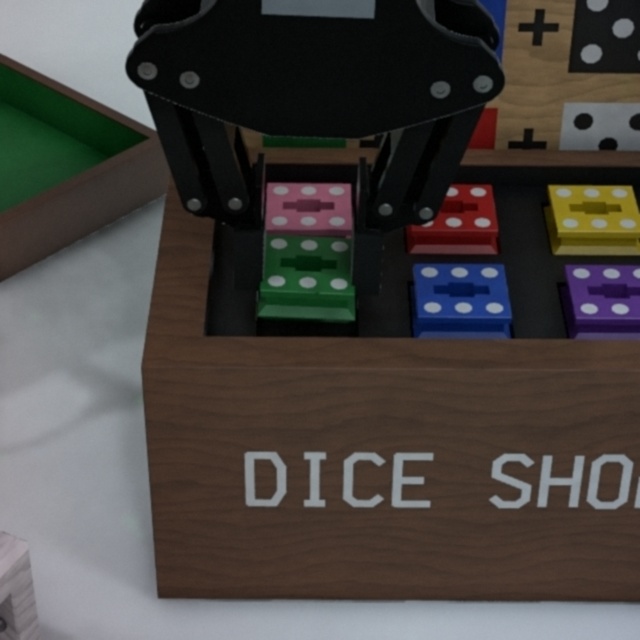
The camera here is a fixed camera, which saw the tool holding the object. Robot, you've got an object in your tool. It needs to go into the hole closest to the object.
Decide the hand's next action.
Swing the object's back end 2° left and 3° to the far side, pivoting on its lower end. Move the object 0.9 mm to the near side. Then slide it straight in.

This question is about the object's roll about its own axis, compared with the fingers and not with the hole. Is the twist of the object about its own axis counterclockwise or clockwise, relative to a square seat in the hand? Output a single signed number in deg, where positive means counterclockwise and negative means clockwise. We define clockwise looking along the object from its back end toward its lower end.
0
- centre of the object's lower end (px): [306, 295]
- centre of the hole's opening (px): [307, 309]
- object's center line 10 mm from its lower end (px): [308, 266]
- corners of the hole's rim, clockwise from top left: [257, 279], [357, 280], [359, 341], [254, 340]
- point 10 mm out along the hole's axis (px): [307, 279]
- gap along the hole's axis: 4.1 mm
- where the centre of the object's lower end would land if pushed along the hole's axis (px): [306, 307]
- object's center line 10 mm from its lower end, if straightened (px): [307, 265]
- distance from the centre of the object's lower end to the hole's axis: 0.9 mm
